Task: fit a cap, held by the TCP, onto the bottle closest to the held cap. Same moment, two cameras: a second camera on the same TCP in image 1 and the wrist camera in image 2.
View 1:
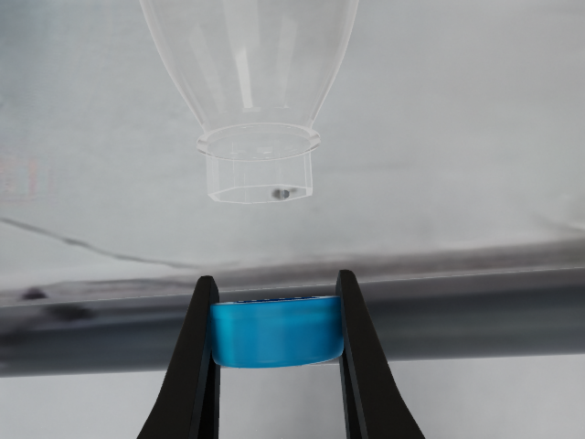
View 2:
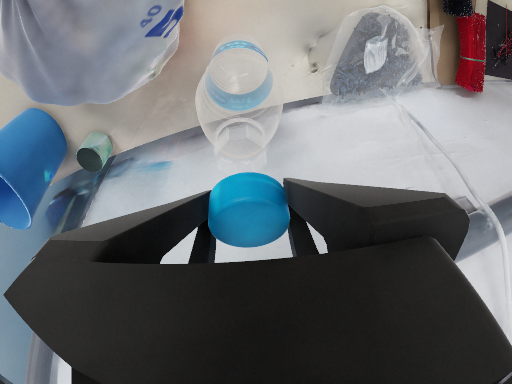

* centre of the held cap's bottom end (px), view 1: [275, 299]
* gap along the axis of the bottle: 26.2 mm
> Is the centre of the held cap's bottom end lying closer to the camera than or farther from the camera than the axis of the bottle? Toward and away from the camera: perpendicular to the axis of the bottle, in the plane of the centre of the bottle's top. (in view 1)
farther
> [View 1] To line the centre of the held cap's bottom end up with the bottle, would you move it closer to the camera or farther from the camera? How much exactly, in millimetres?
closer, 2.9 mm
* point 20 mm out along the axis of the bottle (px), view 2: [242, 186]
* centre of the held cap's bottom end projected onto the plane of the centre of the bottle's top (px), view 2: [245, 162]
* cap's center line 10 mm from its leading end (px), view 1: [277, 340]
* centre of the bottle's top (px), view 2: [241, 158]
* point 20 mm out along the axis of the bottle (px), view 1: [266, 275]
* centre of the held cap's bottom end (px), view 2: [247, 200]
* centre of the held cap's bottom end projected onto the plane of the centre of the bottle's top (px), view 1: [269, 196]
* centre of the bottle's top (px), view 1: [261, 194]
